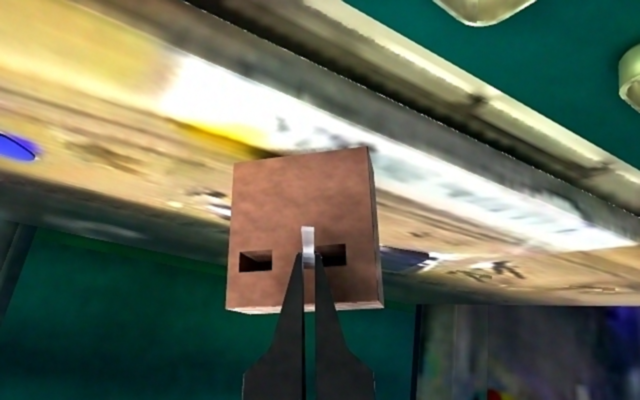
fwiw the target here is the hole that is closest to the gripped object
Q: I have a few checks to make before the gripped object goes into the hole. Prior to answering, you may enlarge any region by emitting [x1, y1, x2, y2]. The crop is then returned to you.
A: [210, 180, 360, 330]
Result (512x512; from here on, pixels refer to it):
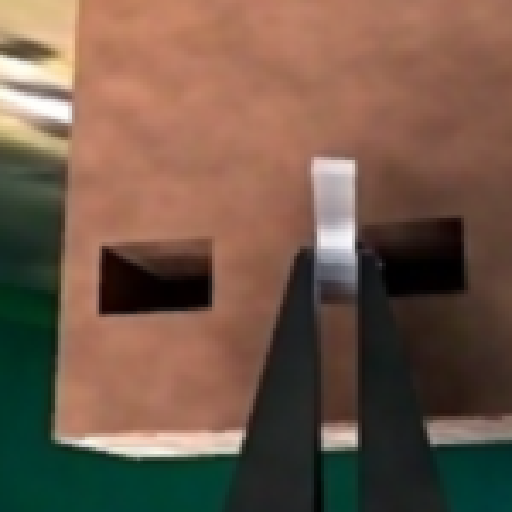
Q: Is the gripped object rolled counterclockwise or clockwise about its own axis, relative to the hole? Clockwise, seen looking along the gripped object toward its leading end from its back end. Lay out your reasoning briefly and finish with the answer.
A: Across its leading end, its midline runs from (299, 288) to (378, 293)
Matched to the hole, that would run from (298, 291) to (378, 290)
So it's rolled about 5° clockwise
=> Clockwise
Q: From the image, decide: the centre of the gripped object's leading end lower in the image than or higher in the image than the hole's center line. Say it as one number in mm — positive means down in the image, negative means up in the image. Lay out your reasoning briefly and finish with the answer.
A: Leading end at (338, 290), hole at (403, 258)
Gap along the axis ≈ 4.4 mm
Pushed straight in, it lands at (350, 300)
Its miss has a component of 39.5 px down in the image
Scale that way ≈ 10.85 px/mm
Offset = 39.5 / 10.85 = 3.6 mm
=> 3.6
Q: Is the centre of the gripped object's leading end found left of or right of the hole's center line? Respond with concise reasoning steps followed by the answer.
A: Leading end at (338, 290), hole at (403, 258)
Gap along the axis ≈ 4.4 mm
Pushed straight in, it lands at (350, 300)
Its miss has a component of 52.6 px left
Scale that way ≈ 10.69 px/mm
Offset = 52.6 / 10.69 = 4.9 mm
=> Left
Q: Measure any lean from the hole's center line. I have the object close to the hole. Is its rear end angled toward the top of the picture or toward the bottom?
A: Top
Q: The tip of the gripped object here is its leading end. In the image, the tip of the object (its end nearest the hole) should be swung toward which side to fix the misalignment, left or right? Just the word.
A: right
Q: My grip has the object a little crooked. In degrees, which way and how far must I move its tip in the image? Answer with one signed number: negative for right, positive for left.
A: -13°
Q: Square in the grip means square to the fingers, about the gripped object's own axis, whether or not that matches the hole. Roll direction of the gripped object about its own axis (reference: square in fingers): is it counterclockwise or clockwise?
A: Clockwise
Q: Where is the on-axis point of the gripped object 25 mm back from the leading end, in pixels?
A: (333, 191)
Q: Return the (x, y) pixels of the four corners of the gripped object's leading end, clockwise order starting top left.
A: (300, 274), (379, 279), (377, 307), (297, 302)
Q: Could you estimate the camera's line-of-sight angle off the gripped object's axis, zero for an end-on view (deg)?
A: 17°
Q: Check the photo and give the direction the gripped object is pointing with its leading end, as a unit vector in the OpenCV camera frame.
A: [-0.01, 0.43, 0.90]
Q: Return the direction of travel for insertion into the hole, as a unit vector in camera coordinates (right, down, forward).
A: [0.22, 0.34, 0.91]
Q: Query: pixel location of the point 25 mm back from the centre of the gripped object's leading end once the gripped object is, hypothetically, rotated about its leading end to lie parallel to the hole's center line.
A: (253, 224)
